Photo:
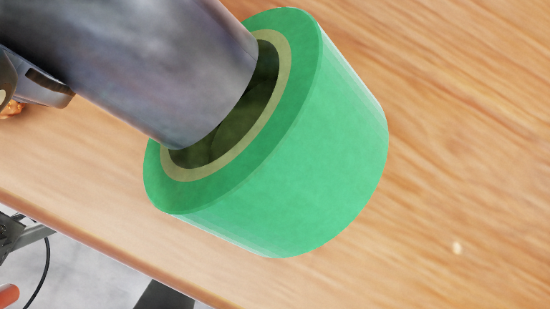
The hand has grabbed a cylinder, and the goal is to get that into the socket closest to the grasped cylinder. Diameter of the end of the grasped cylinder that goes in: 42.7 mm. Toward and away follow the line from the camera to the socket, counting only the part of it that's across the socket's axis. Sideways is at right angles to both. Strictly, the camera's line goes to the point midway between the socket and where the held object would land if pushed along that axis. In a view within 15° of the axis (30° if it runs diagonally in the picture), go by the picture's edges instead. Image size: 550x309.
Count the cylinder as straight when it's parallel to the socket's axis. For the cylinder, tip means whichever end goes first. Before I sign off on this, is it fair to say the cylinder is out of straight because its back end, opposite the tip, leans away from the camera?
Yes

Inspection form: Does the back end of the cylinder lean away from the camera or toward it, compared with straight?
The back end leans 1.7° away from the camera.

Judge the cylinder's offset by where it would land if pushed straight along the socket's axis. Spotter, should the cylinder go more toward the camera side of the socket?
Yes

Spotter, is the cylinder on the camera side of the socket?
No

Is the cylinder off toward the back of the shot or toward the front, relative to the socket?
Toward the back
